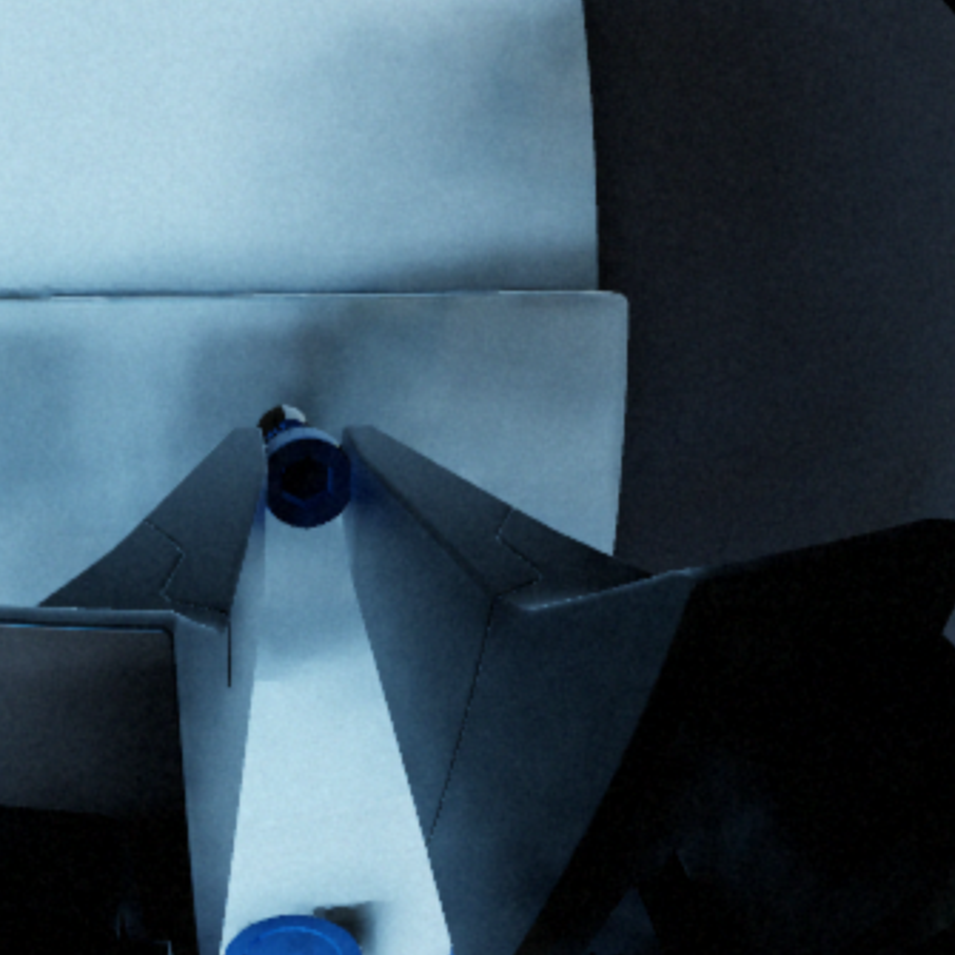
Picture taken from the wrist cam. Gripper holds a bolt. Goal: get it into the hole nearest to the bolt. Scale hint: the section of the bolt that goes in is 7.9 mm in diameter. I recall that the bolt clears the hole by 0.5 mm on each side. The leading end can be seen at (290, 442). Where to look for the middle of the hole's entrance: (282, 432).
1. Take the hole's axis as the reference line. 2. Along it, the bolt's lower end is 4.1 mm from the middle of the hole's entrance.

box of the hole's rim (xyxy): [257, 406, 308, 458]
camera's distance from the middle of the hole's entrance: 13.2 cm
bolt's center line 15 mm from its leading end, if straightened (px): (320, 462)
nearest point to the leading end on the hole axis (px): (289, 437)
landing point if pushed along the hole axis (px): (283, 437)

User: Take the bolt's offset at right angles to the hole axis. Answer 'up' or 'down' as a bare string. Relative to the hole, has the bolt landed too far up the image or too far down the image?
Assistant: down

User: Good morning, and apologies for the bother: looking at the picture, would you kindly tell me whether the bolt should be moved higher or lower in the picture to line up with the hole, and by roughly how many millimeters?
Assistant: Higher, by 0.8 mm

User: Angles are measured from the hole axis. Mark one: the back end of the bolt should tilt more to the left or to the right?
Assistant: right

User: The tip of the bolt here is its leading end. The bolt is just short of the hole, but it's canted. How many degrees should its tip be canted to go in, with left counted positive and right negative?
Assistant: +12°
